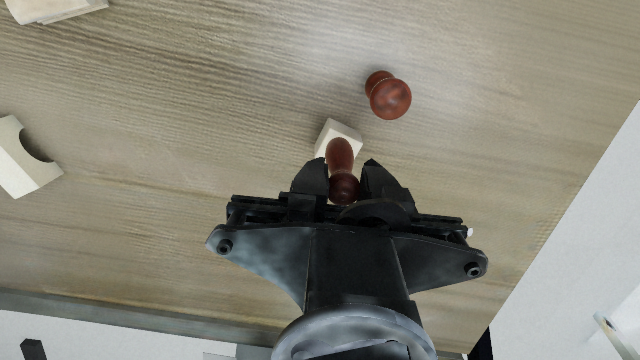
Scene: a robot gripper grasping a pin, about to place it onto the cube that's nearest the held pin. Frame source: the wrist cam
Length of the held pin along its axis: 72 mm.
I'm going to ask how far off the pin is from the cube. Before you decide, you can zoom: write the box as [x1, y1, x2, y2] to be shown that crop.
[260, 50, 410, 200]
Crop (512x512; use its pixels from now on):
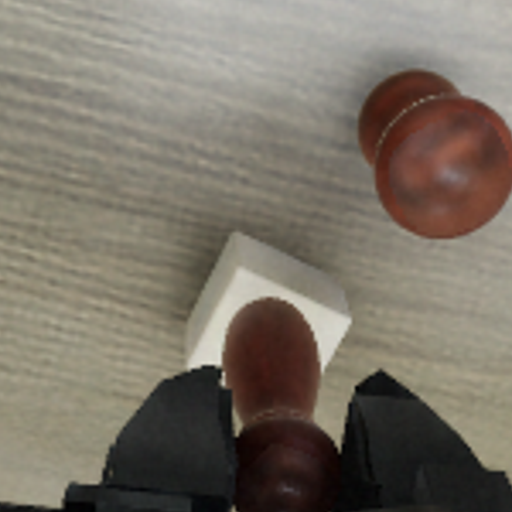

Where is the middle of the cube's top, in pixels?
(268, 345)

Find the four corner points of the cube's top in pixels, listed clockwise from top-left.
(238, 265), (354, 320), (295, 420), (184, 370)

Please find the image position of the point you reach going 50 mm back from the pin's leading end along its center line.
(279, 436)

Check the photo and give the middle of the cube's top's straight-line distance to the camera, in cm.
25.5 cm

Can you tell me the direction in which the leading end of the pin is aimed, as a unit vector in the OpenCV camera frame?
[0.02, -0.42, 0.91]

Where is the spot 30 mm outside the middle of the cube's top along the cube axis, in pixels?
(274, 400)

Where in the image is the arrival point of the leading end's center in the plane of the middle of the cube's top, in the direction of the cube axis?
(263, 290)

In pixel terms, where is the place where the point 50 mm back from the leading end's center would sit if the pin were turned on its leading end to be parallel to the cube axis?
(280, 448)

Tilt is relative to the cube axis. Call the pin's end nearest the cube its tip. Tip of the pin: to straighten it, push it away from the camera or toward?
Toward

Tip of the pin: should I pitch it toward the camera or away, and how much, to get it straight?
Toward, 3°

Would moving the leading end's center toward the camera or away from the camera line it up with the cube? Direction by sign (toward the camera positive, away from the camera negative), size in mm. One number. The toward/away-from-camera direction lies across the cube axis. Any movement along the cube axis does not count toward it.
-13.6

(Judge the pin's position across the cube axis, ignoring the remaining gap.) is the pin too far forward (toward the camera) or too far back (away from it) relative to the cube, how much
too far forward, 13.6 mm
